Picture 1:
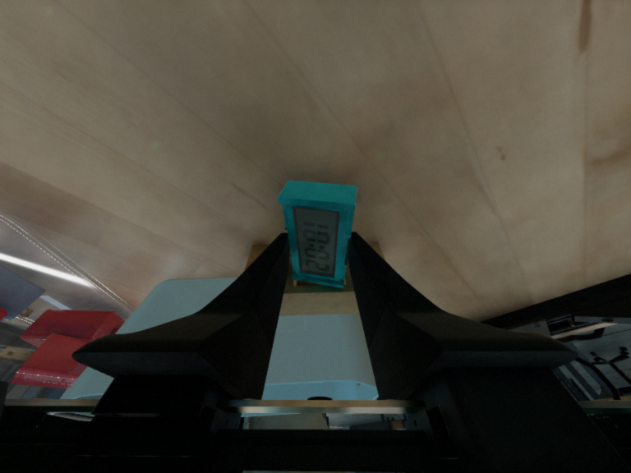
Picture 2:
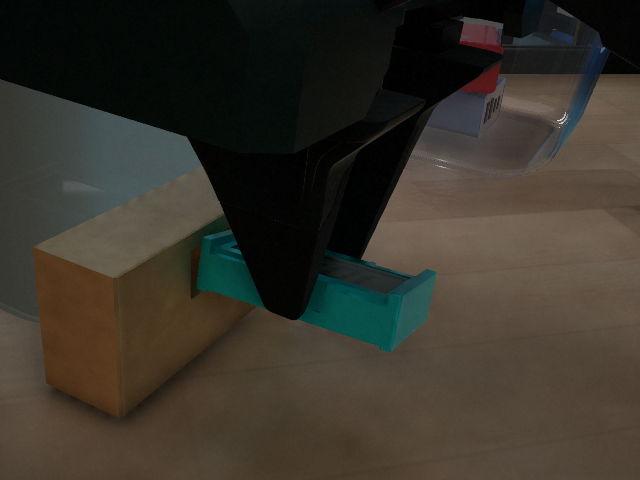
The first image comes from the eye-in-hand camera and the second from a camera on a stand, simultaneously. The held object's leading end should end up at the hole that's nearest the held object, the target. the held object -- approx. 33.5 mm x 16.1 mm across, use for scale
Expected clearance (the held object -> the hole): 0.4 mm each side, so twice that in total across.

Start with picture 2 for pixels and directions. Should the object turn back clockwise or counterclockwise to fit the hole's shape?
counterclockwise
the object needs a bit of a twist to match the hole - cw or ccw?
ccw
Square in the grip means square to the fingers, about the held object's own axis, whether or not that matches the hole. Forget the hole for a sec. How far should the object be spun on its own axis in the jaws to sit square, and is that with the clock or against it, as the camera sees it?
11 degrees against the clock
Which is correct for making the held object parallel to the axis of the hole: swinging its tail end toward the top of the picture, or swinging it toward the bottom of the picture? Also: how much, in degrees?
2° down
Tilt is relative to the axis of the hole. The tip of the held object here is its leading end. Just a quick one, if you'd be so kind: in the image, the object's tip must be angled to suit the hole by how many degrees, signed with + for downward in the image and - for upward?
-2°
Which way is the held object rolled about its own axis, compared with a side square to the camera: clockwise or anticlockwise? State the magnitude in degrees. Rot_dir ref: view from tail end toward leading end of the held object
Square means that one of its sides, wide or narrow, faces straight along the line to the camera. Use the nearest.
18° anticlockwise
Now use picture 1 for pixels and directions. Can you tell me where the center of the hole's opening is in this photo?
(319, 274)
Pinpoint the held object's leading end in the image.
(319, 273)
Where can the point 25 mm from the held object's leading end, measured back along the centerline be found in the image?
(319, 248)
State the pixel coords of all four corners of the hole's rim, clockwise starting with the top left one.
(294, 265), (342, 264), (346, 284), (293, 286)
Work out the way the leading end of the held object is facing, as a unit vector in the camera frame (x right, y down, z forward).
[0.02, 0.73, 0.68]
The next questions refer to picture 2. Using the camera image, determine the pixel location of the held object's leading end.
(228, 253)
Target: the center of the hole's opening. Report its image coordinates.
(223, 253)
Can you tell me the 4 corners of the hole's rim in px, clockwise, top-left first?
(190, 250), (253, 211), (251, 256), (190, 300)
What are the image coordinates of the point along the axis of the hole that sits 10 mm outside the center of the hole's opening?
(250, 263)
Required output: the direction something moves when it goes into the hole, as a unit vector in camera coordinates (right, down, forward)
[-0.88, -0.28, 0.38]
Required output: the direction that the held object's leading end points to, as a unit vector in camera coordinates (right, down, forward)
[-0.89, -0.25, 0.38]
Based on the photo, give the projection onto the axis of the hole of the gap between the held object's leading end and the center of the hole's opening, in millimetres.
1.9
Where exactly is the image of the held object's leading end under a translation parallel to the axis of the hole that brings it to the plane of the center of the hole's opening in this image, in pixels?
(223, 251)
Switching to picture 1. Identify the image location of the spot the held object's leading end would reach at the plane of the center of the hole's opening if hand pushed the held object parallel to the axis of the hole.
(319, 275)
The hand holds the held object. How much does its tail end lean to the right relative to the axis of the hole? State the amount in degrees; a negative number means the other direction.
-1
